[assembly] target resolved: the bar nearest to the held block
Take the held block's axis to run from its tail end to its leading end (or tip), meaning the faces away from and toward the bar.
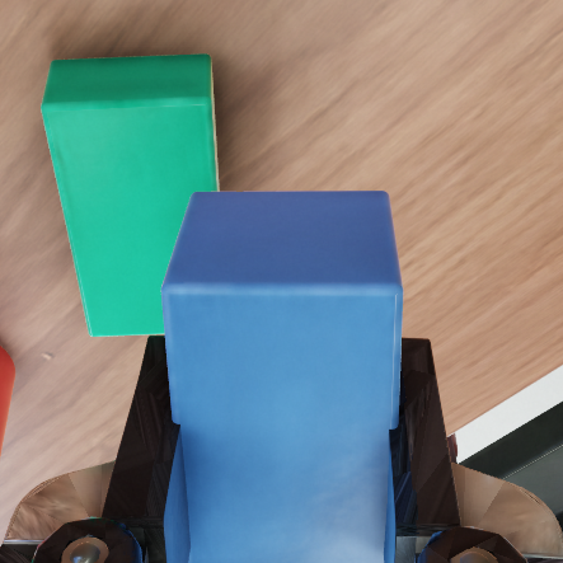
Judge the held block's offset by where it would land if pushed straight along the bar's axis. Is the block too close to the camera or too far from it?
Too close
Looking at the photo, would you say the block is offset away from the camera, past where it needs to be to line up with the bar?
No
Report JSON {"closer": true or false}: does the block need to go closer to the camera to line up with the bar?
{"closer": false}
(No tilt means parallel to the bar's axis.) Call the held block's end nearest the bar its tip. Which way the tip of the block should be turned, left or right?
It should be turned to the left.
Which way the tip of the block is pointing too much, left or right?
It points too much to the right.
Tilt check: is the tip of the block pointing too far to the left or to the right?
right
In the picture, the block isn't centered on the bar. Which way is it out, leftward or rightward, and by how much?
Rightward, 26 mm
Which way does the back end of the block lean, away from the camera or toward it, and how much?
Toward the camera, 17.5 degrees.
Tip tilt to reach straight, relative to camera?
17.5° toward the camera.
